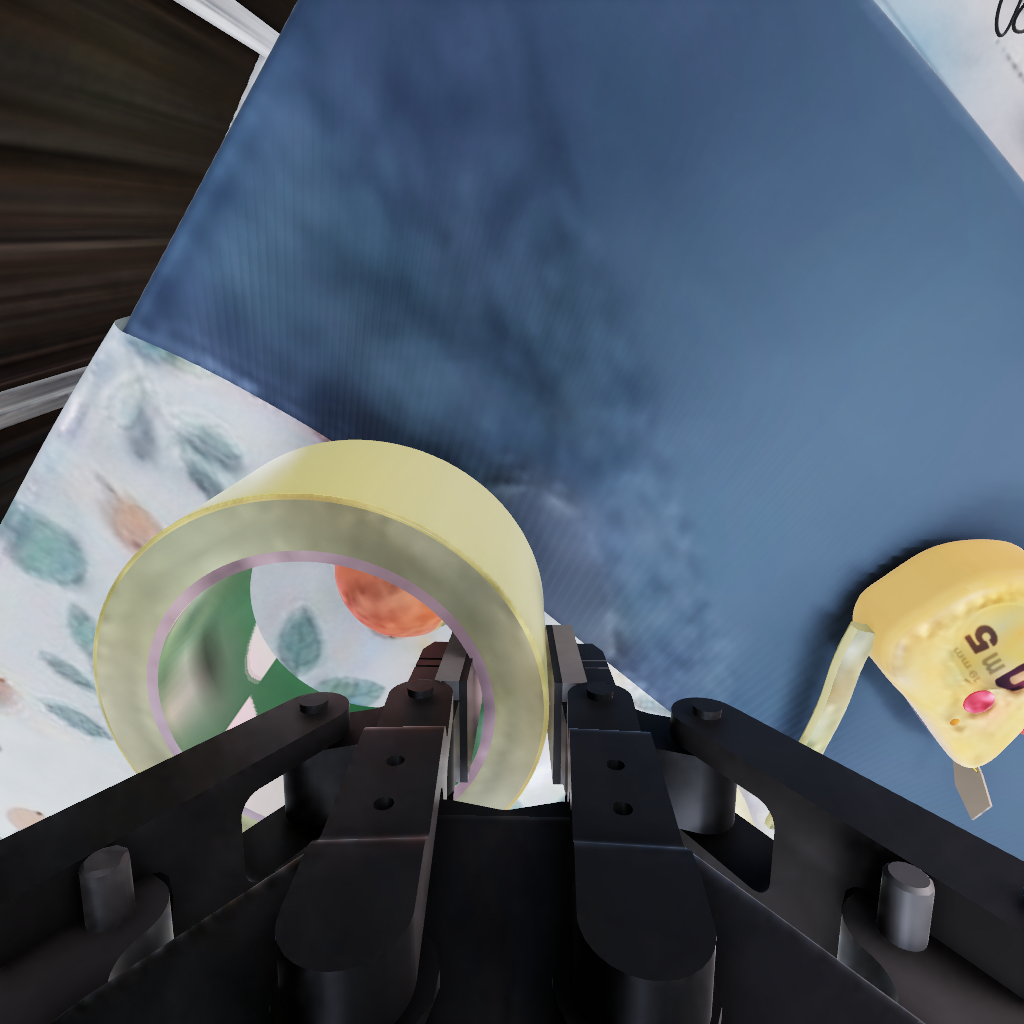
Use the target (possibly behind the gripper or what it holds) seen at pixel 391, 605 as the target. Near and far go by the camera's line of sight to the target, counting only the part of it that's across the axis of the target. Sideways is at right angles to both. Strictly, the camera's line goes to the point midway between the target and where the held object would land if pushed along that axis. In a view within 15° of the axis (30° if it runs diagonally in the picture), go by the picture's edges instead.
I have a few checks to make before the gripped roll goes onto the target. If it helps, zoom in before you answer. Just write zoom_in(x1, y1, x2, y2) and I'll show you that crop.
zoom_in(130, 430, 600, 900)
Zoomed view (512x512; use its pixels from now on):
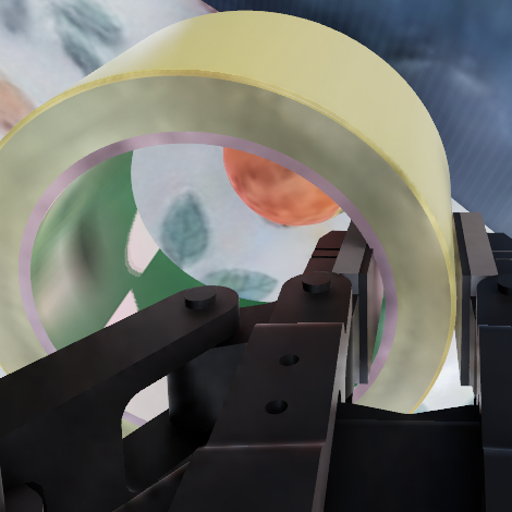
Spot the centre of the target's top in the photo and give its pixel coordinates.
(285, 191)
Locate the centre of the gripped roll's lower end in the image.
(264, 192)
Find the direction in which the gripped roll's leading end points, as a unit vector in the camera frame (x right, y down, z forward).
[0.02, -0.34, 0.94]
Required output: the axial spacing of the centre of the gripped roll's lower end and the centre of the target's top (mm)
6.5
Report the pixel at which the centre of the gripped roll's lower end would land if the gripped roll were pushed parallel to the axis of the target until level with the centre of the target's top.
(269, 179)
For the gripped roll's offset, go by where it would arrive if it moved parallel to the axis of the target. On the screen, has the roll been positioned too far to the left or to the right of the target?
It has been positioned too far to the left.
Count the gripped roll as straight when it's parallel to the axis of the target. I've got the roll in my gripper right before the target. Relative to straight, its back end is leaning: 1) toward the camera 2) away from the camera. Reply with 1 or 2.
1
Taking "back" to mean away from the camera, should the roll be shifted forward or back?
back
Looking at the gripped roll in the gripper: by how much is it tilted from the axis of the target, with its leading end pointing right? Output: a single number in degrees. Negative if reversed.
2
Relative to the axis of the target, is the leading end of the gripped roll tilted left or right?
Right
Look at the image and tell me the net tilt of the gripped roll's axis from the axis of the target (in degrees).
5
